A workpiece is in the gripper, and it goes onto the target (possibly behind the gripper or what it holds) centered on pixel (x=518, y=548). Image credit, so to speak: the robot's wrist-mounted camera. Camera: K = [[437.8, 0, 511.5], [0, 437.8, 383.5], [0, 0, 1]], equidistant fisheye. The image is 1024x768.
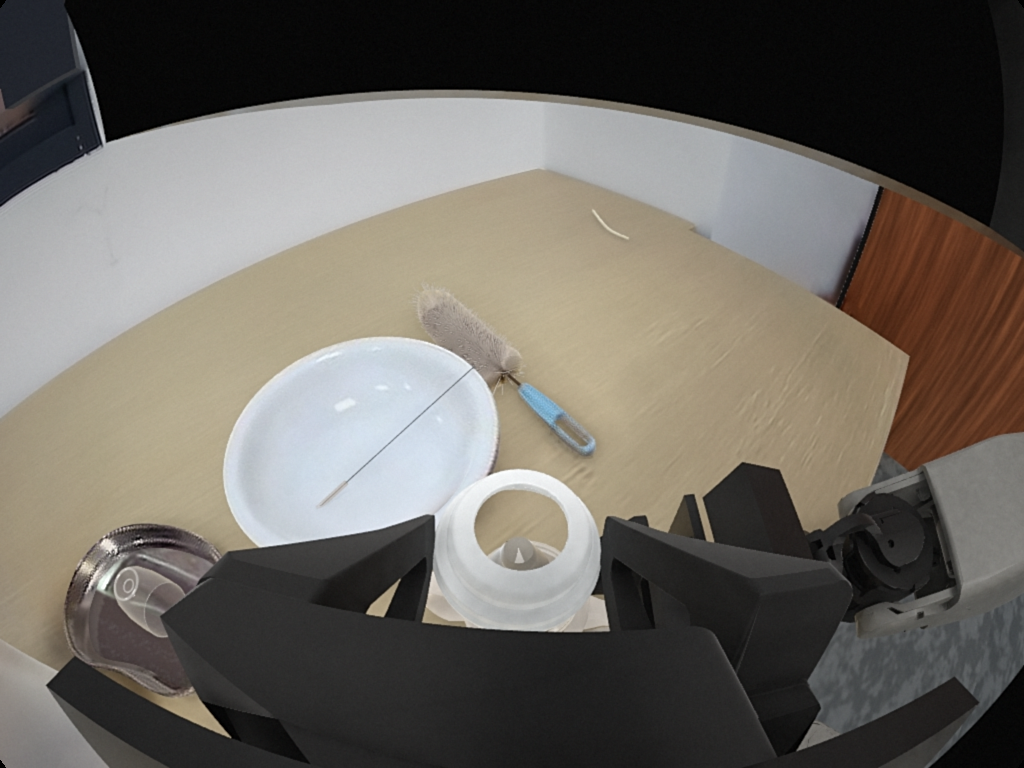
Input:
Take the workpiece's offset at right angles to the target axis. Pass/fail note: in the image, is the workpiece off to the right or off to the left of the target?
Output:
Off to the left
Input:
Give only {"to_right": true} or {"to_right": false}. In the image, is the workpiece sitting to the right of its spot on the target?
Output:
{"to_right": false}
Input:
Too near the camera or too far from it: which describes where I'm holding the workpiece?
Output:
Too near the camera.
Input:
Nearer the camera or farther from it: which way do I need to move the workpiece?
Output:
Farther from it.
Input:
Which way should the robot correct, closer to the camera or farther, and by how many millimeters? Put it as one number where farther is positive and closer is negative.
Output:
+4 mm
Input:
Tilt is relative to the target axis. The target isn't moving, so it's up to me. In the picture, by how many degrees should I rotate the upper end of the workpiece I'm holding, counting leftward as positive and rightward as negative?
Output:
4°
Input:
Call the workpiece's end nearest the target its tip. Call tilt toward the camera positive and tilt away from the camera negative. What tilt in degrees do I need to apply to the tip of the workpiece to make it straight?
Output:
+4°
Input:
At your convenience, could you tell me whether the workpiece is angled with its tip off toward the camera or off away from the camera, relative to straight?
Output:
Away
